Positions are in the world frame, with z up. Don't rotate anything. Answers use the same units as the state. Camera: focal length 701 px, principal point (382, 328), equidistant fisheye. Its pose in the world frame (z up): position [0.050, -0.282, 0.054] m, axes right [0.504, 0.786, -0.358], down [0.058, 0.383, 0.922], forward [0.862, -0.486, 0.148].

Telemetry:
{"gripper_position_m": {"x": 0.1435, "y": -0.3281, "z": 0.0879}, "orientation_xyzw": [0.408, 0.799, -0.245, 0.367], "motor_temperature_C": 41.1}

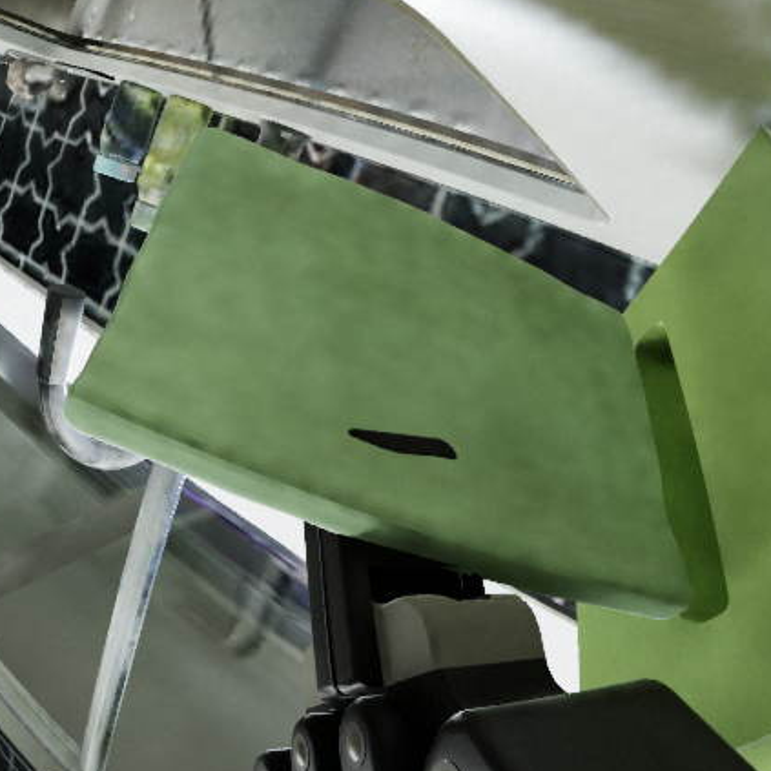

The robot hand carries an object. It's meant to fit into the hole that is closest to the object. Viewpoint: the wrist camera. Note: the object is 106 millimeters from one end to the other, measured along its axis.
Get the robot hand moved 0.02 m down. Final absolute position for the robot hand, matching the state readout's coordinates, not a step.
{"x": 0.1435, "y": -0.3281, "z": 0.0679}

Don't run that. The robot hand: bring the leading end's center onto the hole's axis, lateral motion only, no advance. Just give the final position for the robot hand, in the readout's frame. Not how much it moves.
{"x": 0.1441, "y": -0.3286, "z": 0.0873}

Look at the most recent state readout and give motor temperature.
41.1 C
